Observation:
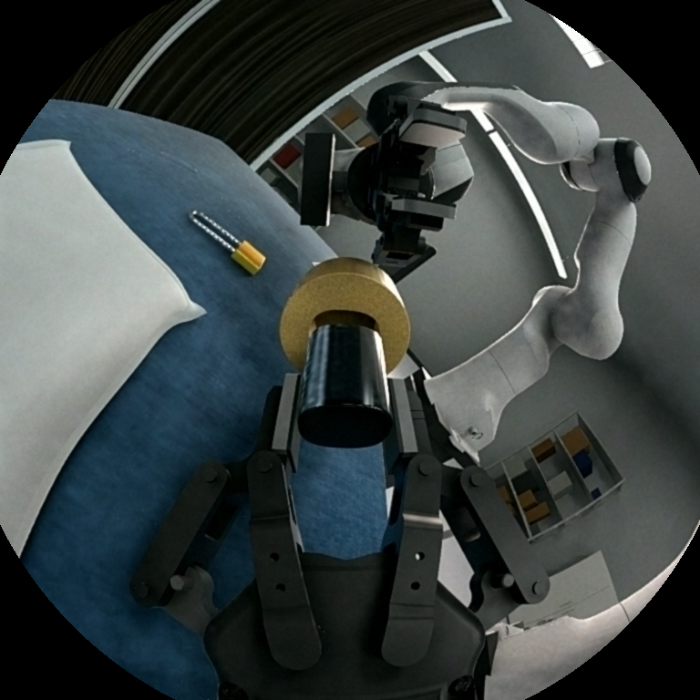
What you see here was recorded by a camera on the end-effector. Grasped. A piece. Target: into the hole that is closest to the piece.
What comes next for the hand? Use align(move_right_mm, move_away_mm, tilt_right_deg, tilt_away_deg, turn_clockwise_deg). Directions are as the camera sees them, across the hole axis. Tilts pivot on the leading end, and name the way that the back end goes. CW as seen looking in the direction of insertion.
align(-0.4, 0.5, -2, -9, 0)
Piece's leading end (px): (344,349)
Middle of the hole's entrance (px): (344,337)
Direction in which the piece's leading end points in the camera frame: [-0.02, -0.64, 0.76]
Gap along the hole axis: 13.3 mm
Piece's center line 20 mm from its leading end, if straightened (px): (343,371)
